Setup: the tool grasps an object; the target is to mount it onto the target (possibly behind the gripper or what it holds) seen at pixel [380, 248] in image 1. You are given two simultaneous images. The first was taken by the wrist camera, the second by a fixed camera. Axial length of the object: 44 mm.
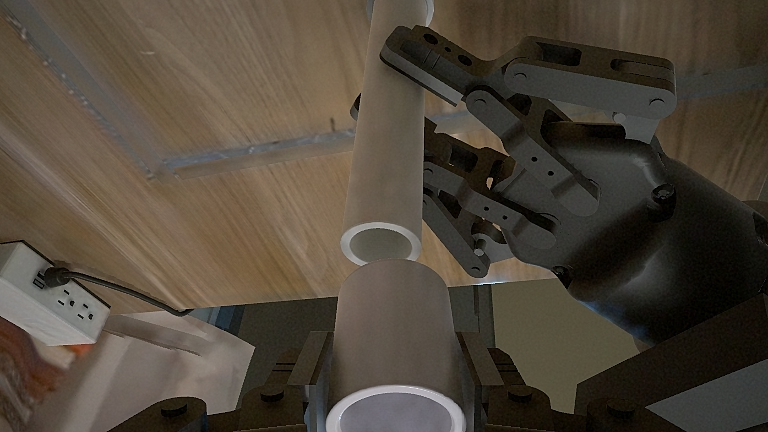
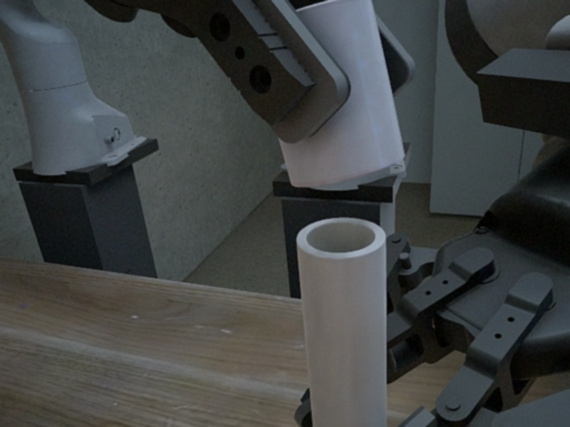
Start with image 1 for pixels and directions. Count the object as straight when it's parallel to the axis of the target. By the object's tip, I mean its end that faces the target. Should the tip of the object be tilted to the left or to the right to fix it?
The tip should be tilted to the right.

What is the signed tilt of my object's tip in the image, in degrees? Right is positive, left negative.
-3°

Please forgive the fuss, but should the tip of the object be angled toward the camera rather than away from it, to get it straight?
Yes

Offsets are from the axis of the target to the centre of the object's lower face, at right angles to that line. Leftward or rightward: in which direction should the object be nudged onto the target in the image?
Leftward

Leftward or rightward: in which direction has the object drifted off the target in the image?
Rightward
